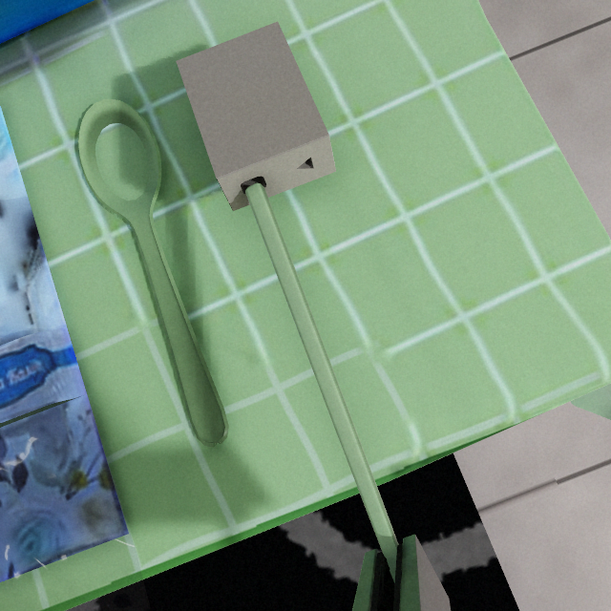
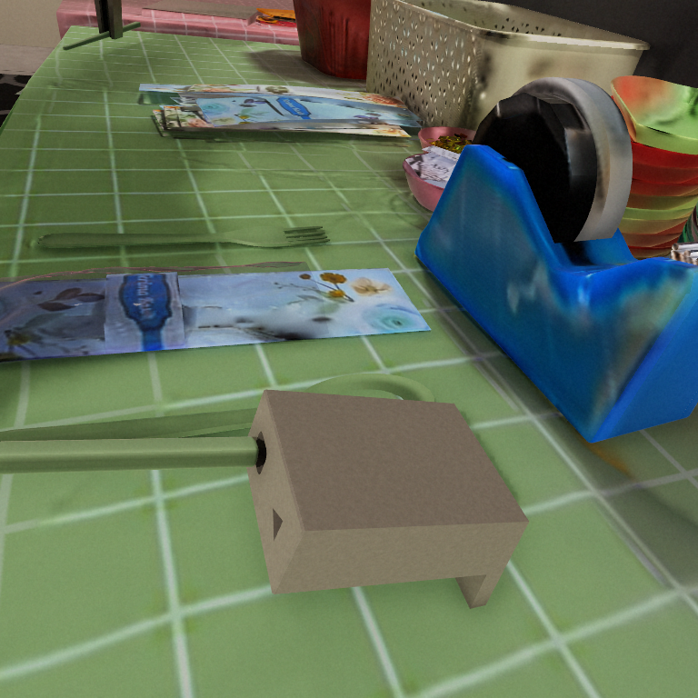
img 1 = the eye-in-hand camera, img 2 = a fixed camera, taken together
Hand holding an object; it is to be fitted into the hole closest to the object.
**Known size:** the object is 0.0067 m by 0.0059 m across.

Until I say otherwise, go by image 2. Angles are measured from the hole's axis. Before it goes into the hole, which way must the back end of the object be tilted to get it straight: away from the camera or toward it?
The back end must be tilted 2.5° toward the camera.

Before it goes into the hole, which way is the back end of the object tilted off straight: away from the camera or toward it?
The back end is tilted 2.5° away from the camera.

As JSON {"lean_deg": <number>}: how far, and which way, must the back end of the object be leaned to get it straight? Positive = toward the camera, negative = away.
{"lean_deg": 2.5}

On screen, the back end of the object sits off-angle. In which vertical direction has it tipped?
Down
